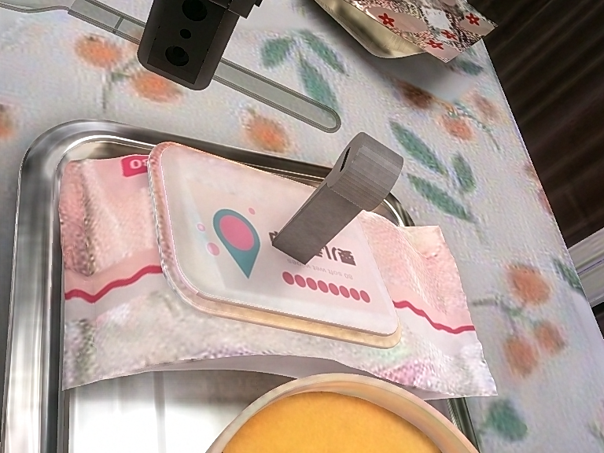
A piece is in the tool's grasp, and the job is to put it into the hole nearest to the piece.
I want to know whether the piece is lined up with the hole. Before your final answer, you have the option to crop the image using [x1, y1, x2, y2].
[220, 30, 410, 220]
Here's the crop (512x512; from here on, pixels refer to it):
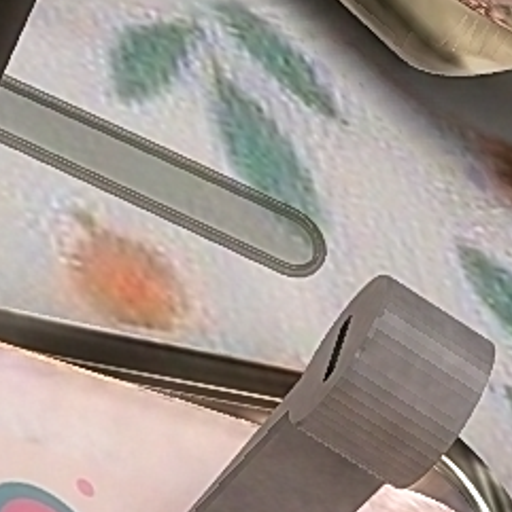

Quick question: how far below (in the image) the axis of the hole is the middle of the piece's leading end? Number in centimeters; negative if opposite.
-0.81

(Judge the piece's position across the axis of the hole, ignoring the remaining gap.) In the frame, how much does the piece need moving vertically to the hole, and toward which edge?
8.1 mm, toward the bottom edge

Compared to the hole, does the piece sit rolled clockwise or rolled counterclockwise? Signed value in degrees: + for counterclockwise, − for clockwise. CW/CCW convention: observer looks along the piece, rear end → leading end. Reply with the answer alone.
-2

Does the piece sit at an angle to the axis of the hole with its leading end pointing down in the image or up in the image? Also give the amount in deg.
8° up

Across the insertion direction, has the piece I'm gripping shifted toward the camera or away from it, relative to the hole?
It has shifted away from the camera.

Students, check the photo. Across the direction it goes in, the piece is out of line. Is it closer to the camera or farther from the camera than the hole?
Farther
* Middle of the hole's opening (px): (337, 348)
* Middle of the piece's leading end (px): (324, 257)
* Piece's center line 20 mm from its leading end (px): (168, 187)
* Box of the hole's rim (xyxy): [321, 312, 352, 385]
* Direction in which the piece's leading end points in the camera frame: [0.90, 0.37, 0.21]

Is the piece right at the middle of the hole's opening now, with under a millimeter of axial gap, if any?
No
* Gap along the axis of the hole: 0.63 cm
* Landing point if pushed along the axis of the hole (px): (368, 286)
